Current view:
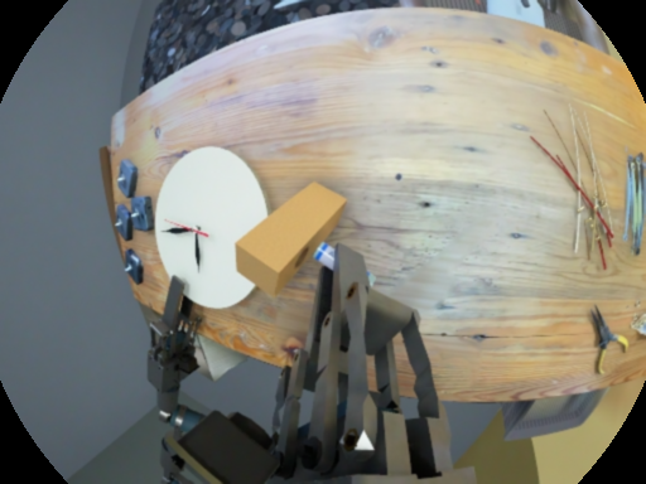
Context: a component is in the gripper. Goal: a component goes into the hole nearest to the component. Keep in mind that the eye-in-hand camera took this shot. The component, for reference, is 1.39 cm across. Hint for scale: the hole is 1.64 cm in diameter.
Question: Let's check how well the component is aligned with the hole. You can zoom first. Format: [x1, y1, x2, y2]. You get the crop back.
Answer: [240, 170, 370, 300]
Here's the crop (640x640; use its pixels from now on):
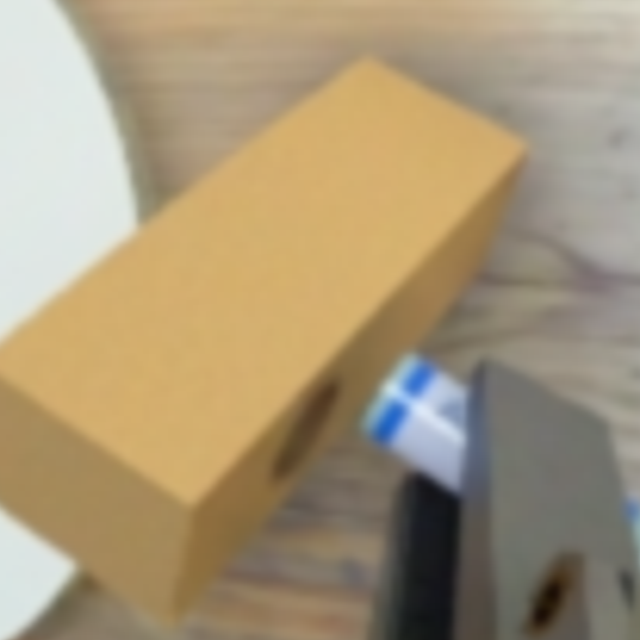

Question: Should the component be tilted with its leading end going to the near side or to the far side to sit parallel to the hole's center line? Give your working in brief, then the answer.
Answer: If it were straight, the component would be seen about 79° from end-on
It's seen about 86° from end-on
Its tail end leans 86 - 79 = 7° to the far side, so its leading end points to the near side
Answer: Far side
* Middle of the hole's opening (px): [305, 431]
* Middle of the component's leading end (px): [383, 389]
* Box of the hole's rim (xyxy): [274, 383, 336, 478]
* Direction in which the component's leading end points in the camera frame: [-0.83, -0.55, 0.08]
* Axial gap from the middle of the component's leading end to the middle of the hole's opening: 5.9 mm
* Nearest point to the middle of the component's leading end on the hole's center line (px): [339, 452]
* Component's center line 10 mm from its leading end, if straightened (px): [440, 423]
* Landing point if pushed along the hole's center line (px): [351, 369]
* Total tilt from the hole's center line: 7 deg
